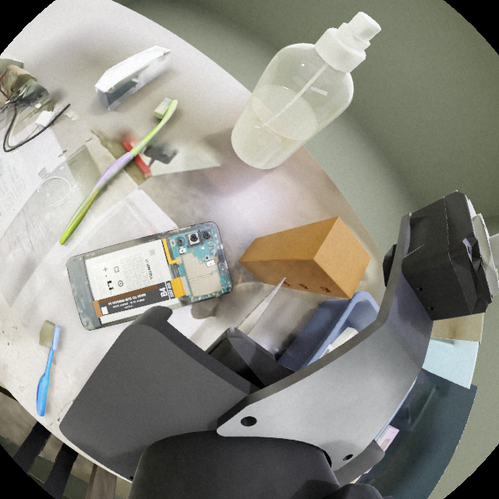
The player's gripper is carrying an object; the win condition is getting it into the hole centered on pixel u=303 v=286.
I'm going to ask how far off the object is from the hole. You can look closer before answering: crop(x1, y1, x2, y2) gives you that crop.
crop(230, 240, 330, 340)
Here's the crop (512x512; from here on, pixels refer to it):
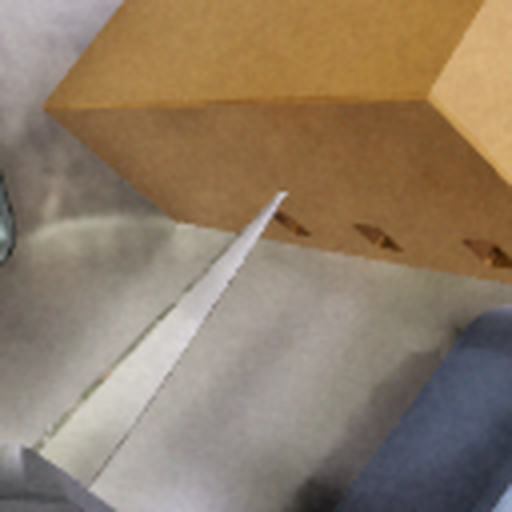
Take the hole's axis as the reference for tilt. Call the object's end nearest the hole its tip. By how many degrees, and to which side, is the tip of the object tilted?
3.2° to the right
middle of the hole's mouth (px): [377, 237]
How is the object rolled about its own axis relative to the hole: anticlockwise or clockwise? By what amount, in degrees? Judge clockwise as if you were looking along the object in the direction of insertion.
Hard to tell from this view: somewhere between 1.0° clockwise and 44.0° anticlockwise. I'd look again from closer, or from another side.
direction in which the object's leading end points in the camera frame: [0.63, -0.73, 0.26]
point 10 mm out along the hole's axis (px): [339, 295]
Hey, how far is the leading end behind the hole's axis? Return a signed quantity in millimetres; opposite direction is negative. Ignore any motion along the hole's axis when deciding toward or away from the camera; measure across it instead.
-2.8
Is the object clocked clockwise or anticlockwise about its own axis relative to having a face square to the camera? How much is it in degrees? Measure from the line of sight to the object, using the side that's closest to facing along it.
Hard to tell from this view: somewhere between 20.0° clockwise and 26.0° anticlockwise. I'd look again from closer, or from another side.
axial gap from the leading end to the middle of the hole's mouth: 3.0 mm
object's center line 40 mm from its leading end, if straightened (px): [114, 427]
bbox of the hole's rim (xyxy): [349, 223, 405, 252]
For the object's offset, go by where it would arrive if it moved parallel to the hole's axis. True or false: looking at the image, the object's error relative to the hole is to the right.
False
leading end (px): [282, 192]
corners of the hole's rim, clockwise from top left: [349, 223], [378, 227], [405, 252], [376, 247]
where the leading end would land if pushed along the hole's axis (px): [293, 175]
